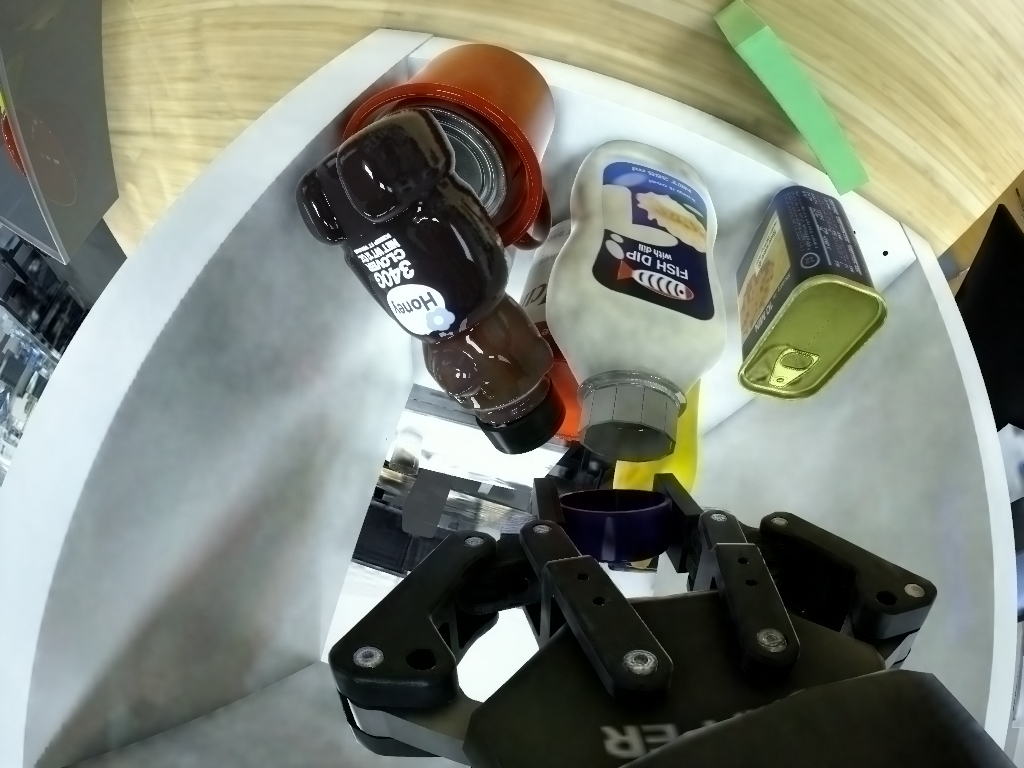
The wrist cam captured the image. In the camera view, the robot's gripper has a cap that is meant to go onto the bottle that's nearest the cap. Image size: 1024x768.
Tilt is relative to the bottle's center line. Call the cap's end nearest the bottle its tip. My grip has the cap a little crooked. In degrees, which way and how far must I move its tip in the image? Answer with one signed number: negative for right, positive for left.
-8°

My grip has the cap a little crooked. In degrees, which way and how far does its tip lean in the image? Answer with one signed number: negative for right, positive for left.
8°

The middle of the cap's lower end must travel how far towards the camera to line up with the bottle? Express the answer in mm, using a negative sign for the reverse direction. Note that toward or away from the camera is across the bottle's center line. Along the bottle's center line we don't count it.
3

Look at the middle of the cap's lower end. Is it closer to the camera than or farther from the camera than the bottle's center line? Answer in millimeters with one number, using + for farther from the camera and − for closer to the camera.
3

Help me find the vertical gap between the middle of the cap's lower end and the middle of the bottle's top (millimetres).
20

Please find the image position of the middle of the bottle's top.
[626, 443]

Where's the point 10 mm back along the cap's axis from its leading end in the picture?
[611, 526]

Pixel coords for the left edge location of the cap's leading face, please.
[553, 497]

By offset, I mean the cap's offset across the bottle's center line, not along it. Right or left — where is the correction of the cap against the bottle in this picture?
Right

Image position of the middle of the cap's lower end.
[612, 498]

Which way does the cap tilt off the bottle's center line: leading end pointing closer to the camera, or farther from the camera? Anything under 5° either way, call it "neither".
Closer

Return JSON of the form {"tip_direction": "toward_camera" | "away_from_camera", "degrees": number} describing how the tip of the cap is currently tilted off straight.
{"tip_direction": "toward_camera", "degrees": 29}

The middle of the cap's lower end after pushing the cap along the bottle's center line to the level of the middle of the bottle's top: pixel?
[620, 445]
